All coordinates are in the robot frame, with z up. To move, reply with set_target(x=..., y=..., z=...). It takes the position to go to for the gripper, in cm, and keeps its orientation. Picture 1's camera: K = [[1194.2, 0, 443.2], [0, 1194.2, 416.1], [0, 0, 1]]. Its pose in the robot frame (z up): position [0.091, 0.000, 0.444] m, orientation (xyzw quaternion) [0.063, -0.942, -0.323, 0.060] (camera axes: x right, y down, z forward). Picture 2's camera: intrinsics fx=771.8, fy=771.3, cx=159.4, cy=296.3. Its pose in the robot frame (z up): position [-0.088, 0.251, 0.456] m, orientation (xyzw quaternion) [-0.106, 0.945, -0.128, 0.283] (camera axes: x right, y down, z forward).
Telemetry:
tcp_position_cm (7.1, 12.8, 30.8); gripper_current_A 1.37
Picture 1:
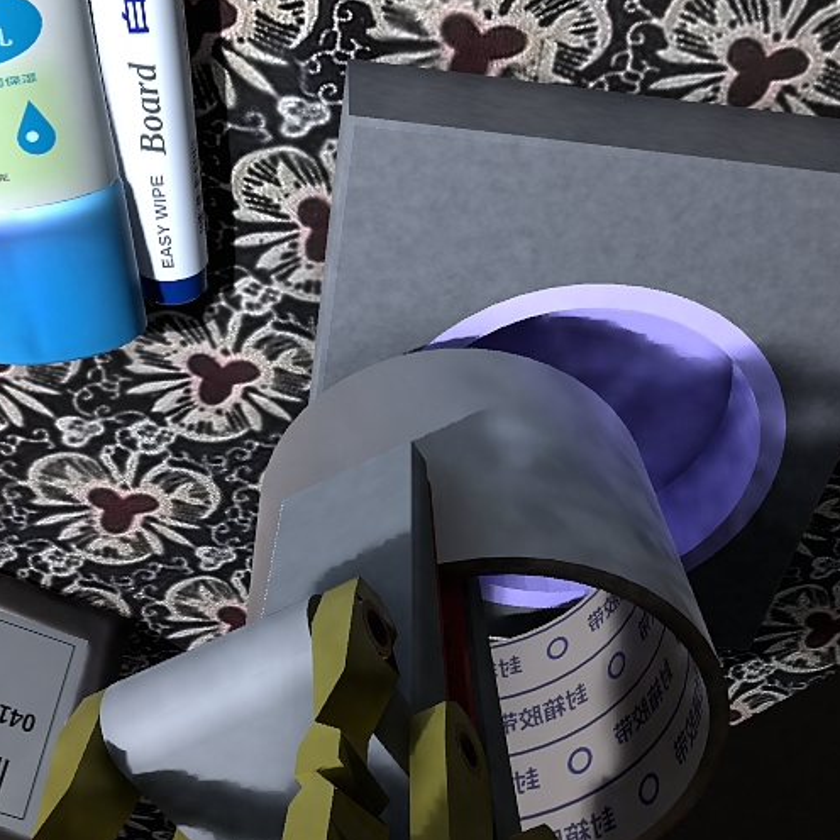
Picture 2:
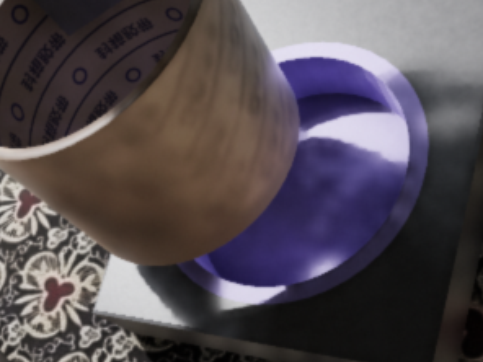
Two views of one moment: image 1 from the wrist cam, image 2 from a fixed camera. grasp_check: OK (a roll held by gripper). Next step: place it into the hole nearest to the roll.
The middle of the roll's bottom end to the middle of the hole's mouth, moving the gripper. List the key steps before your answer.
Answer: Now at (7.1, 12.8, 30.8)
Move by (-2.7, -0.3, -1.5)
x: 7.1 - 2.7 = 4.4
y: 12.8 - 0.3 = 12.5
z: 30.8 - 1.5 = 29.3
Final answer: set_target(x=4.4, y=12.5, z=29.3)
